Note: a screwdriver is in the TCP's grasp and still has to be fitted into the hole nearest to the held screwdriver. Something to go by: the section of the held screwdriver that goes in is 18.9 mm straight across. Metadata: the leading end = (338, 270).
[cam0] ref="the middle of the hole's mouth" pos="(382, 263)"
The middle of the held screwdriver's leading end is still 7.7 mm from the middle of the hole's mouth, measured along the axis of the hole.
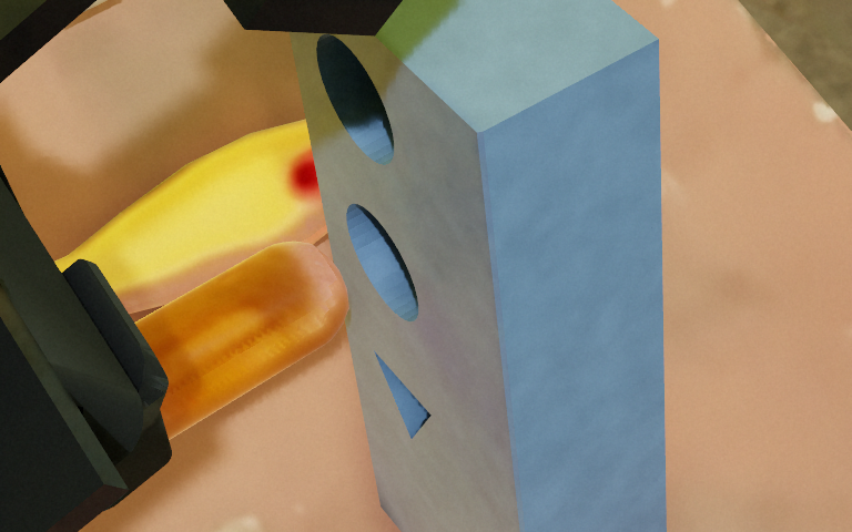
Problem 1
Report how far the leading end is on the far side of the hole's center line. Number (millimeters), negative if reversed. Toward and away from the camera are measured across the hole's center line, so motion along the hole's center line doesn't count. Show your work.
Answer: Leading end at (338, 270), hole at (382, 263)
Gap along the axis ≈ 7.7 mm
Pushed straight in, it lands at (377, 249)
Its miss has a component of 2.7 px closer to the camera
Scale that way ≈ 1.77 px/mm
Offset = 2.7 / 1.77 = 1.5 mm
=> -1.5
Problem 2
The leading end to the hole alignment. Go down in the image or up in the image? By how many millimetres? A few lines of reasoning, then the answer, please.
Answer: Leading end at (338, 270), hole at (382, 263)
Gap along the axis ≈ 7.7 mm
Pushed straight in, it lands at (377, 249)
Its miss has a component of 13.8 px up in the image
Scale that way ≈ 5.93 px/mm
Offset = 13.8 / 5.93 = 2.3 mm
=> Down, 2.3 mm
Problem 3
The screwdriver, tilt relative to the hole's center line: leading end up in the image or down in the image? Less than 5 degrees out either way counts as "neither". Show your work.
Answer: Leading end at (338, 270)
20 mm back along its center line: (235, 331)
If it were straight, that would be at (235, 326)
The difference has a component of 4.9 px down in the image
At about 6.08 px/mm, that's 4.9 / 6.08 = 0.8 mm
Its back end leans asin(0.8 / 20) = 2° that way, so its leading end points up in the image
=> neither
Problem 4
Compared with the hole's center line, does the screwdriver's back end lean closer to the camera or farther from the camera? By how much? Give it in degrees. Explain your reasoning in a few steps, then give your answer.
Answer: Leading end at (338, 270)
20 mm back along its center line: (235, 331)
If it were straight, that would be at (235, 326)
The difference has a component of 3.1 px farther from the camera
At about 1.34 px/mm, that's 3.1 / 1.34 = 2.3 mm
Its back end leans asin(2.3 / 20) = 7° that way, so its leading end points closer to the camera
=> Farther, 7 degrees
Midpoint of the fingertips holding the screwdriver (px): (98, 427)
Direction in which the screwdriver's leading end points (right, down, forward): [0.84, -0.50, 0.20]
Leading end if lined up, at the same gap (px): (343, 283)
